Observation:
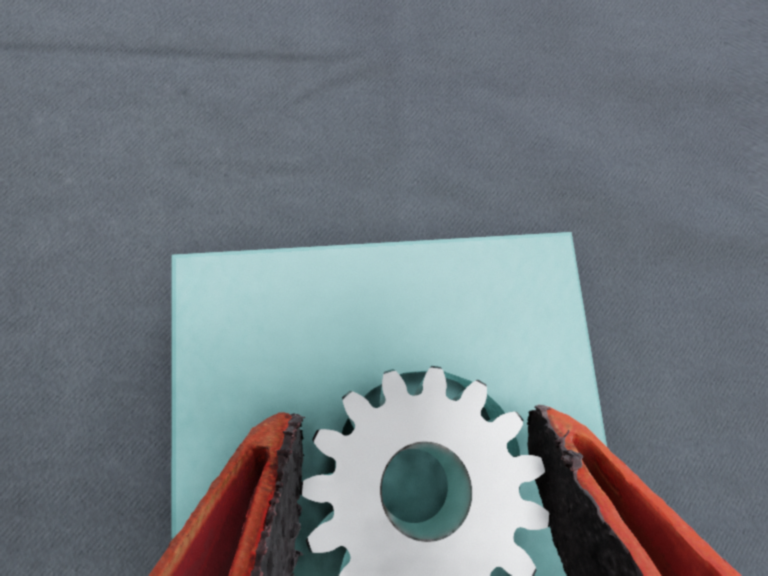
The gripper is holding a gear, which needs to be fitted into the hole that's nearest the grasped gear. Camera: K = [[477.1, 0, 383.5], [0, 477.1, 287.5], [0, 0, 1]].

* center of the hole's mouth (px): (429, 465)
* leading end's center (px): (413, 484)
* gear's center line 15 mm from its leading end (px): (420, 487)
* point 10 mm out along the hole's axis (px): (438, 473)
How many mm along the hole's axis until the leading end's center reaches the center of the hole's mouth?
Can't tell exactly when looking along the axis: about 0 to 6 mm. A side view would help.
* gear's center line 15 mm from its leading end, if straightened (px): (425, 501)
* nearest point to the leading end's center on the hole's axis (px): (432, 468)
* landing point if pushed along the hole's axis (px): (410, 481)
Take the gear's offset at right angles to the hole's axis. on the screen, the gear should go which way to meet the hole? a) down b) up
b
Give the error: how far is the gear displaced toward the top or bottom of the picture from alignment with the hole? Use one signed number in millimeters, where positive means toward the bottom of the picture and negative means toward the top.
+3.4 mm
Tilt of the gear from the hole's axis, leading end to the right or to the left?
right
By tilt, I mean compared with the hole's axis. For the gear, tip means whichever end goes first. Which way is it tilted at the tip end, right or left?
right
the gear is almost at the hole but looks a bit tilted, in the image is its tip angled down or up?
its tip is angled down.
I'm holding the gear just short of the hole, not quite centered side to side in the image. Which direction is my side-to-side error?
Leftward.
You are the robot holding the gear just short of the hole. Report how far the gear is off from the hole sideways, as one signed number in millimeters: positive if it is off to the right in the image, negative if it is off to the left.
-4.4 mm
